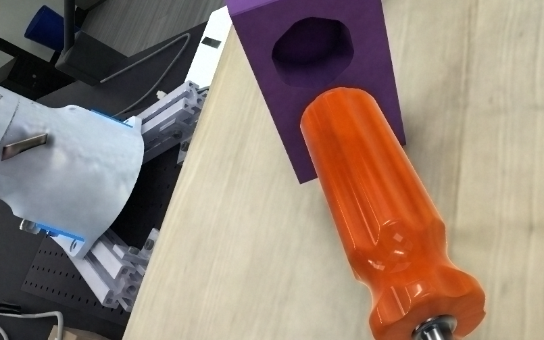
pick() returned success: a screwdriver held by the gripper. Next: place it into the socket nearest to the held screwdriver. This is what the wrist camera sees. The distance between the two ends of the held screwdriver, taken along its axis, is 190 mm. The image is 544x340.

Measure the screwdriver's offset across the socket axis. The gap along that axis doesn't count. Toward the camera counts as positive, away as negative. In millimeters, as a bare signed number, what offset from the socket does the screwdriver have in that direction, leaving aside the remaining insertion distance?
-10.8

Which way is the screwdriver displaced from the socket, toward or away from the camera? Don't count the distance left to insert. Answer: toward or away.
away
